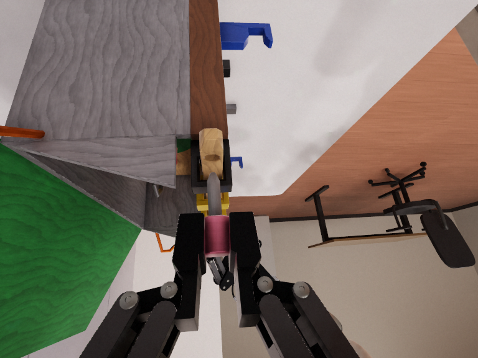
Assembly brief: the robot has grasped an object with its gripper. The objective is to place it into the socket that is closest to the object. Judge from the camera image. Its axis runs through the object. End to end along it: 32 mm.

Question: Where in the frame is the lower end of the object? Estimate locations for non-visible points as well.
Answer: [212, 172]
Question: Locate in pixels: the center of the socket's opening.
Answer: [211, 158]
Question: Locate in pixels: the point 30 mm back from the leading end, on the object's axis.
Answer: [217, 249]
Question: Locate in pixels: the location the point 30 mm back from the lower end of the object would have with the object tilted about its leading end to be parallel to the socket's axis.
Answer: [216, 249]
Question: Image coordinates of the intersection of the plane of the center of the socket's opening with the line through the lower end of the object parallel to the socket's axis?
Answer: [212, 160]
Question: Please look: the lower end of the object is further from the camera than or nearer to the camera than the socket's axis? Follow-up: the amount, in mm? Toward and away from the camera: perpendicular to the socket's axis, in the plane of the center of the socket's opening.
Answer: further, 2.4 mm
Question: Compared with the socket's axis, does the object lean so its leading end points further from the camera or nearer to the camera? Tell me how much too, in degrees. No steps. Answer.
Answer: further, 1 deg
